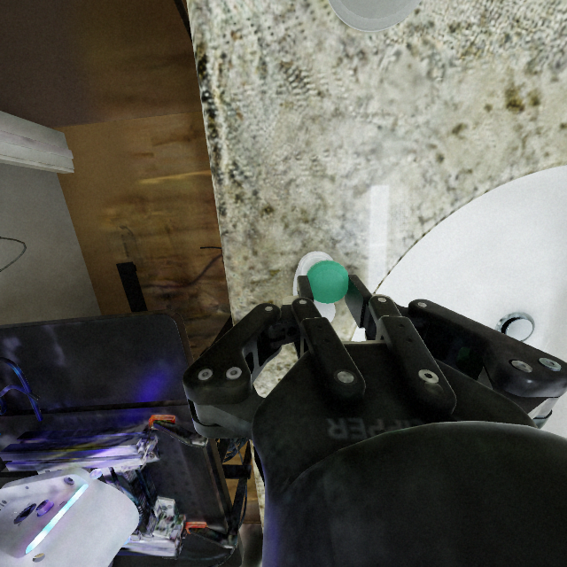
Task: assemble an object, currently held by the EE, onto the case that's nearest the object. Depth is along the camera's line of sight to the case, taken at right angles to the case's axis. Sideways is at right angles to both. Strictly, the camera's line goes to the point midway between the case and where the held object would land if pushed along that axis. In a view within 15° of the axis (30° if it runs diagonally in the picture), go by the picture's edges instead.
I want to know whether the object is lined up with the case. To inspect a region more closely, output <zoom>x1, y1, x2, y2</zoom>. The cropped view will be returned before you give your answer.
<zoom>280, 220, 380, 320</zoom>
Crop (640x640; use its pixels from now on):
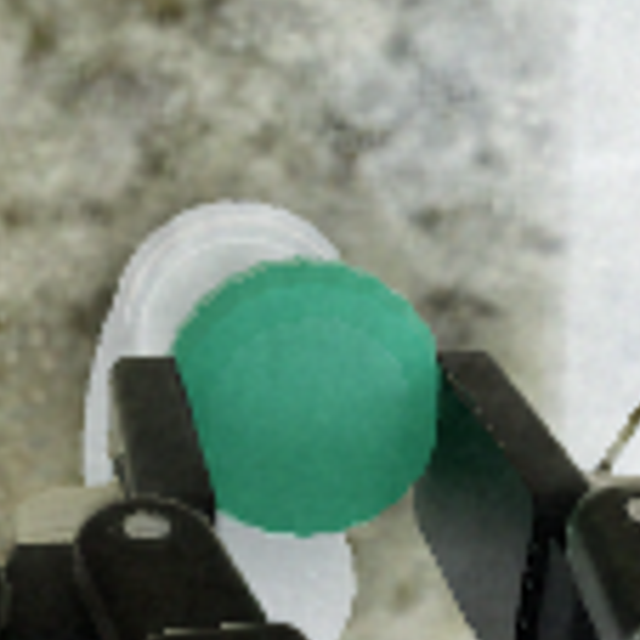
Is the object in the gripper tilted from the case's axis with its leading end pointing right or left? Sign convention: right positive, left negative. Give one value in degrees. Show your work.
Leading end at x=296, y=391
10 mm back along its center line: x=308, y=415
If it were straight, that would be at x=307, y=417
The difference has a component of 1.4 px right
At about 9.34 px/mm, that's 1.4 / 9.34 = 0.1 mm
Its back end leans asin(0.1 / 10) = 1° that way, so its leading end points left
Answer: -1
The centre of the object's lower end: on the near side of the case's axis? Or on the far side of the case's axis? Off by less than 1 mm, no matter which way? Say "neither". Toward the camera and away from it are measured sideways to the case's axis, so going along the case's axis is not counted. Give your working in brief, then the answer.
Leading end at x=296, y=391, case at x=239, y=337
Gap along the axis ≈ 6.9 mm
Pushed straight on, it lands at x=290, y=376
Its miss has a component of 54.2 px to the far side
Scale that way ≈ 8.08 px/mm
Offset = 54.2 / 8.08 = 6.7 mm
Answer: far side
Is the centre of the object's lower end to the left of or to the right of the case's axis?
right
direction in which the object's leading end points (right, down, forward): [0.05, -0.27, 0.96]
